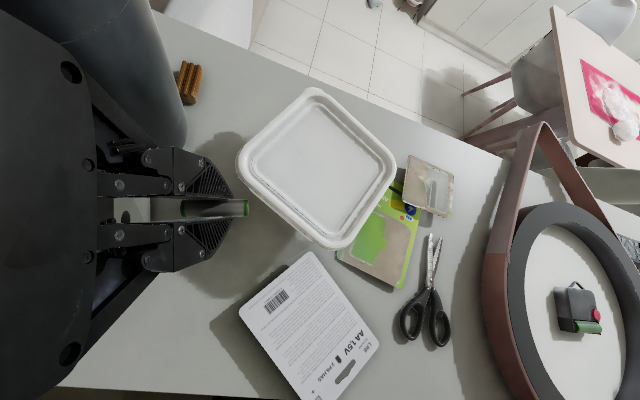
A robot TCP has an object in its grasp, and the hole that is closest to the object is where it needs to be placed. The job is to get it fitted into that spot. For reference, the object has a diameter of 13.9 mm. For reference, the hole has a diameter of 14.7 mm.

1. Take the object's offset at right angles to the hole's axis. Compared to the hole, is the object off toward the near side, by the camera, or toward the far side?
Toward the far side, 12.2 mm.
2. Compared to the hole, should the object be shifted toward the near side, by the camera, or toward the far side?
Toward the near side, 12.2 mm.
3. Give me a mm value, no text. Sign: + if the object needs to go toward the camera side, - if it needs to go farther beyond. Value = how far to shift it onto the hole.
12.2
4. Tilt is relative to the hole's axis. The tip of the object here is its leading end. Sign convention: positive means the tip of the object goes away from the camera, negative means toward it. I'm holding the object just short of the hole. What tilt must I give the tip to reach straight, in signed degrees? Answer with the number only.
-4
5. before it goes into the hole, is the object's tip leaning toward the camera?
no
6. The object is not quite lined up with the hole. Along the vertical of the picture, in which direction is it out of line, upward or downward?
Upward
